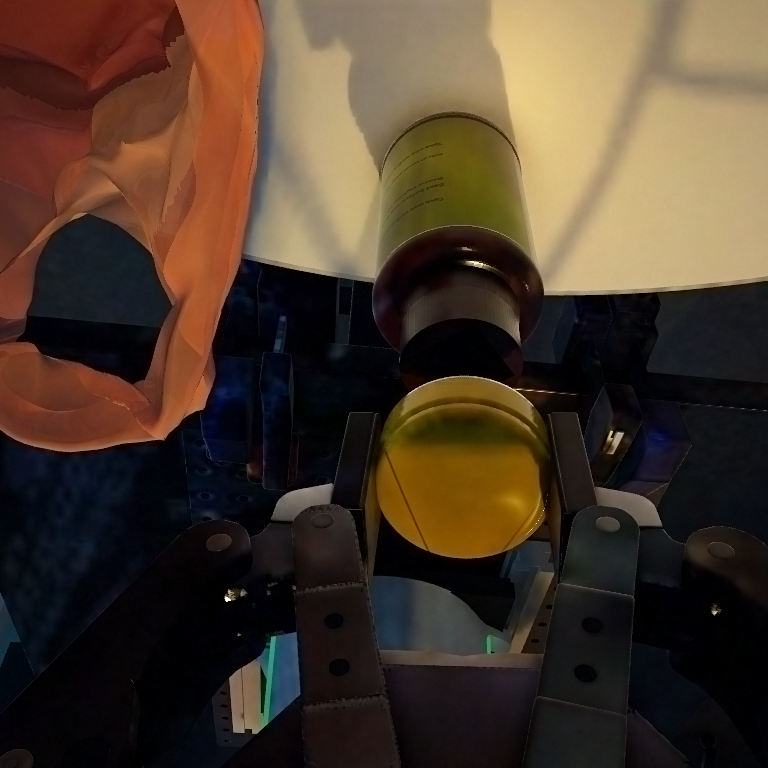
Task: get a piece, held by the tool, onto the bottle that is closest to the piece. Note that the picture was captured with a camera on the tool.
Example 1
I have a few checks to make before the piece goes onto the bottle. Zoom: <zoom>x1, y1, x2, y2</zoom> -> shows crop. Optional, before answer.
<zoom>270, 270, 650, 650</zoom>
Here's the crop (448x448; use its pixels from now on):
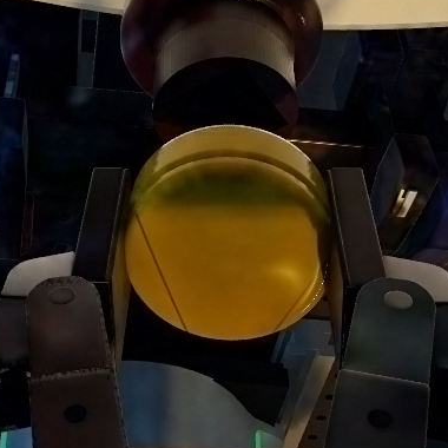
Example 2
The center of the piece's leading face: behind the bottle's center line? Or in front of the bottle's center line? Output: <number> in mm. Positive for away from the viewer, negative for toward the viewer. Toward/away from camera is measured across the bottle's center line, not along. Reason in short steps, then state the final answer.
Leading end at (229, 213), bottle at (225, 113)
Gap along the axis ≈ 30.7 mm
Pushed straight on, it lands at (223, 111)
Its miss has a component of 2.0 px toward the viewer
Scale that way ≈ 3.32 px/mm
Offset = 2.0 / 3.32 = 0.6 mm
So: -0.6
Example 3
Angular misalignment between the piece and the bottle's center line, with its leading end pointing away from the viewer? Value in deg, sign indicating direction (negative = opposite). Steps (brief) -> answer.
If it were straight, the piece would be seen about 48° from end-on
It's seen about 32° from end-on
Its tail end leans 48 - 32 = 16° toward the viewer, so its leading end points away from the viewer
So: 16
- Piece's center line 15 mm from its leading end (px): (227, 256)
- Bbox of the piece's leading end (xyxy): [130, 124, 330, 294]
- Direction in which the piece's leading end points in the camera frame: [0.10, -0.46, 0.88]
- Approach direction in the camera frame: [0.03, -0.68, 0.73]
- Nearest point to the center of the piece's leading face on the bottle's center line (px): (230, 215)
